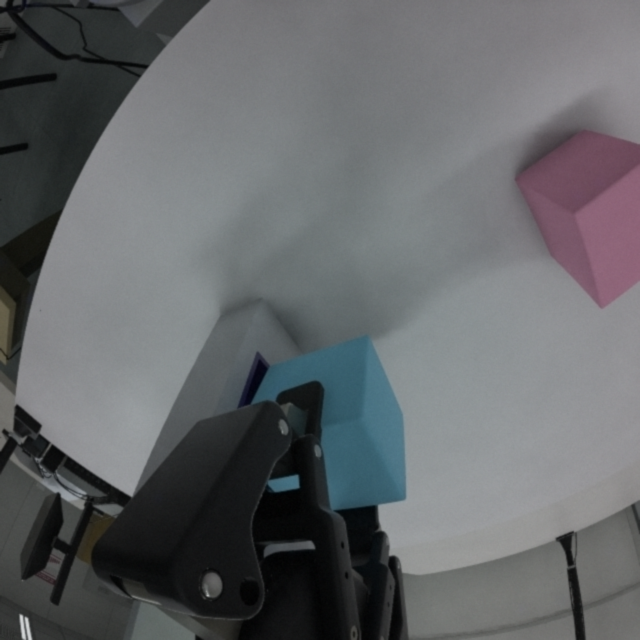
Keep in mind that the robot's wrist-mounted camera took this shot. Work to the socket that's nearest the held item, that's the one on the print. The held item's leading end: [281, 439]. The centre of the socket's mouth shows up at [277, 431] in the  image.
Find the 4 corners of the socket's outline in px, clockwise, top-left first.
[259, 358], [310, 417], [297, 502], [228, 451]

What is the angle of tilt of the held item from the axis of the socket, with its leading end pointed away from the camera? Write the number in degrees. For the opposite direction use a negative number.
-1

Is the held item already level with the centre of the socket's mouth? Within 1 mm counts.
no

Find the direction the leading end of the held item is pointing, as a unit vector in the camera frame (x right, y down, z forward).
[-0.89, 0.32, 0.33]

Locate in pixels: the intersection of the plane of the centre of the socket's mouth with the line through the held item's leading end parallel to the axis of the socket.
[274, 440]

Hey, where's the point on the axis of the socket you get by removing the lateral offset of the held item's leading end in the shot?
[284, 430]

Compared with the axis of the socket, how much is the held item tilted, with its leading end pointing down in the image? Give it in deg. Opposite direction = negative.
0

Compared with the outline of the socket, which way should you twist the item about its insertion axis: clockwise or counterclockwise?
Twist it counterclockwise.

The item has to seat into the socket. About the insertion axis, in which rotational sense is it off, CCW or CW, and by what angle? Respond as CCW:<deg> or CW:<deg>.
CW:11

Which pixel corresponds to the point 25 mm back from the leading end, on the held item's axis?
[322, 431]

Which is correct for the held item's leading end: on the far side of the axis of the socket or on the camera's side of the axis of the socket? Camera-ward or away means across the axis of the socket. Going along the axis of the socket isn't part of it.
camera's side

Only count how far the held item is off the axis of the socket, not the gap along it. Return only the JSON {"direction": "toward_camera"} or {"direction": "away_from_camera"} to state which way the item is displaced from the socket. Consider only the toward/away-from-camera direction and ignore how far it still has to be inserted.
{"direction": "toward_camera"}

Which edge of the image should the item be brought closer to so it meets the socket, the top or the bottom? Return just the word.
top

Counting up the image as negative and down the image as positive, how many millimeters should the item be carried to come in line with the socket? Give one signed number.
-4.2 mm

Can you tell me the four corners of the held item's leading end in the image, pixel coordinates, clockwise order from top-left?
[269, 364], [315, 435], [295, 514], [229, 443]
